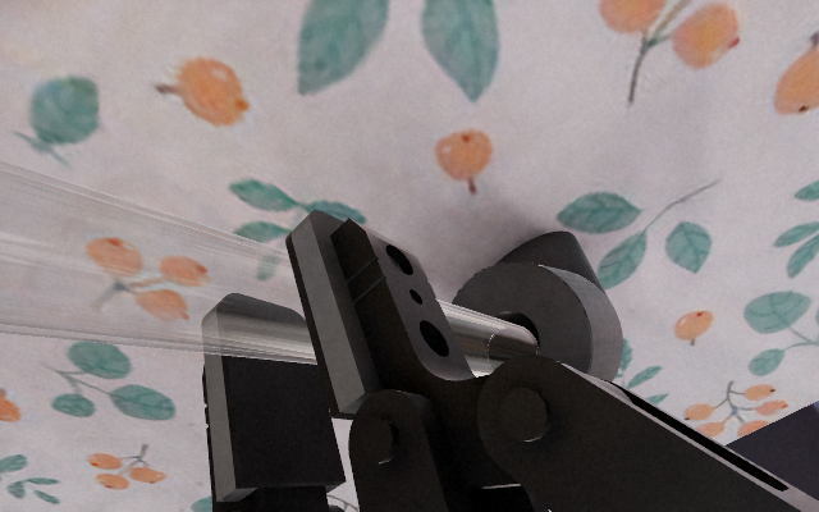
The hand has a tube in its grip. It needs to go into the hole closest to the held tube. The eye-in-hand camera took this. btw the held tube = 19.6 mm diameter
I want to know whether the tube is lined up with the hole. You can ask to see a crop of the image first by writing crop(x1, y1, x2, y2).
crop(420, 260, 600, 440)
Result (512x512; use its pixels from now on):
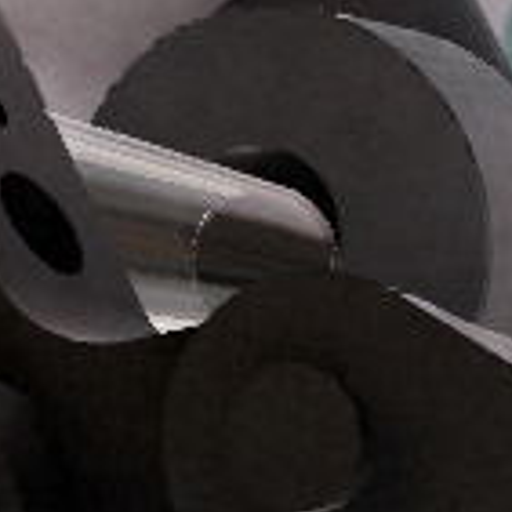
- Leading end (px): (261, 266)
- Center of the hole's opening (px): (258, 230)
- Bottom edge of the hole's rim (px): (269, 318)
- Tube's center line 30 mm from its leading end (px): (138, 240)
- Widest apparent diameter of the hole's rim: 175 px
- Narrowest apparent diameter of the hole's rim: 156 px
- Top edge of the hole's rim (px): (246, 145)
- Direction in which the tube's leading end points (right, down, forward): [0.58, 0.24, 0.78]
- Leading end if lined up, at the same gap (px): (227, 233)
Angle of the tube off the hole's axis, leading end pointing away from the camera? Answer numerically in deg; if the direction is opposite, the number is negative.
2
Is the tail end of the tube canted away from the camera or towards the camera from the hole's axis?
Towards
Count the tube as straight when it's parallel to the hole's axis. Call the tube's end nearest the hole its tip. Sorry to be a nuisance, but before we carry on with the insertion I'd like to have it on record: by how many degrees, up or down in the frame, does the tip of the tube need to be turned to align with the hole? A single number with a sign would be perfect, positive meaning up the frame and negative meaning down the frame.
+8°
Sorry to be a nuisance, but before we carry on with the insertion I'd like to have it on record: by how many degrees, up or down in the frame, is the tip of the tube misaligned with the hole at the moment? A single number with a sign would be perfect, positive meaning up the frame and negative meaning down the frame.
-8°
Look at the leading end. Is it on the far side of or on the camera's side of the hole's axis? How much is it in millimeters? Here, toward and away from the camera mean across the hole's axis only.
Camera's side, 4.0 mm
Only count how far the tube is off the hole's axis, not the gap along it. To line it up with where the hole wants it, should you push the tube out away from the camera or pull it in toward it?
Push out
